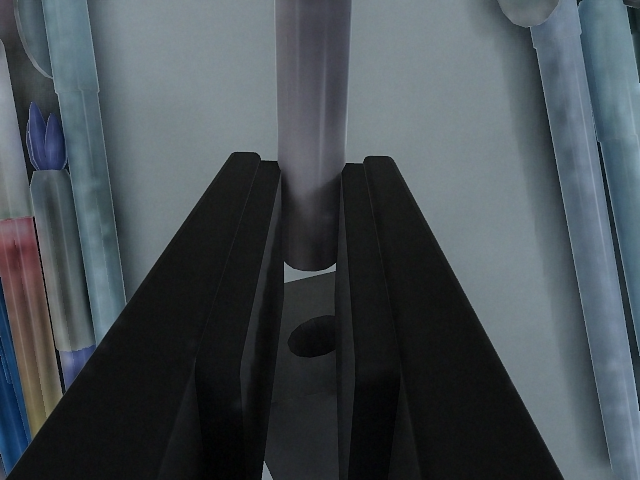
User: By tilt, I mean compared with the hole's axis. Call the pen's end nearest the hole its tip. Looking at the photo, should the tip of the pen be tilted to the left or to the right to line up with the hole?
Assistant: To the right.
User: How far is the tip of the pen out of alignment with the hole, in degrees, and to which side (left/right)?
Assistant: 16.8 degrees, left
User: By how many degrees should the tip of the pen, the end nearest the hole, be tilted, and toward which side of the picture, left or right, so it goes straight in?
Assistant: 16.8° to the right
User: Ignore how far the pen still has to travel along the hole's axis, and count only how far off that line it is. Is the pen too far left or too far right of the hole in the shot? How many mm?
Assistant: Right, 2 mm
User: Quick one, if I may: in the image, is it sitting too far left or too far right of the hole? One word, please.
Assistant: right
